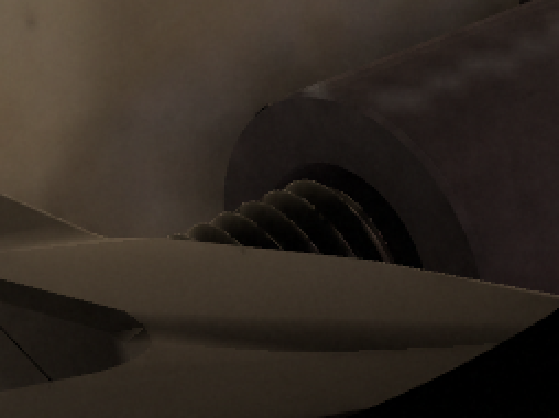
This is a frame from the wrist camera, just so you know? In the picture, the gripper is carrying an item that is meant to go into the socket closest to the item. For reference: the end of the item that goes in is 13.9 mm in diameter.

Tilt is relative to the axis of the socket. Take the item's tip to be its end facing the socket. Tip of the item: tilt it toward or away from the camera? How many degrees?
Away, 14°
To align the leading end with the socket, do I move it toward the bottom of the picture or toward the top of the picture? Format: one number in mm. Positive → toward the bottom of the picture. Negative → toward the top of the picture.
0.2
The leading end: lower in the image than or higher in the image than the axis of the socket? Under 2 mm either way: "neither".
neither
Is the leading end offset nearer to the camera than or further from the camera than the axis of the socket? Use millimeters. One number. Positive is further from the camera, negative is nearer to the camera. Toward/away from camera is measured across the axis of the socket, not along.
-10.8
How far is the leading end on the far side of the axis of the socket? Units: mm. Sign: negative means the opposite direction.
-10.8
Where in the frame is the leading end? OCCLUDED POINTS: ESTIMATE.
(356, 258)
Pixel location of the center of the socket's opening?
(343, 267)
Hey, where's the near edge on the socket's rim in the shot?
(411, 237)
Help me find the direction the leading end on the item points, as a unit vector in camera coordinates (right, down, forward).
[0.91, -0.38, 0.15]
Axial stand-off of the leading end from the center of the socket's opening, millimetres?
6.9 mm
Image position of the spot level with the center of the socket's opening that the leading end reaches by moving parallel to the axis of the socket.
(427, 227)
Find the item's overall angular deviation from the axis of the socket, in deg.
14°
